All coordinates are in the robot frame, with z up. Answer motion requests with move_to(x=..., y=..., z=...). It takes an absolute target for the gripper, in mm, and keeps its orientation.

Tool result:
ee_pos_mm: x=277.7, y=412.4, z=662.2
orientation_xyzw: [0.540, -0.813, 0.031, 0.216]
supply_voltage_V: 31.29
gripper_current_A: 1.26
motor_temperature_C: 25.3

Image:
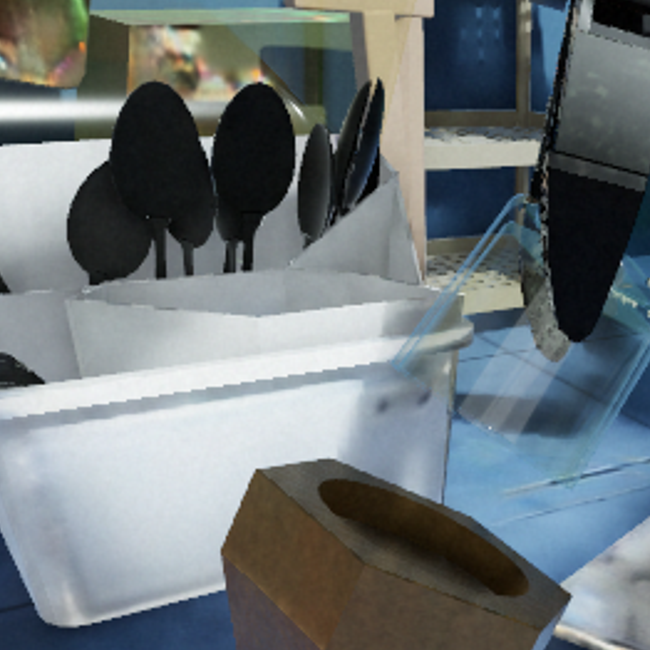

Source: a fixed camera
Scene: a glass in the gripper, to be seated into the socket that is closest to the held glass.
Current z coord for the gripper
662.2

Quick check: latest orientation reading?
[0.540, -0.813, 0.031, 0.216]
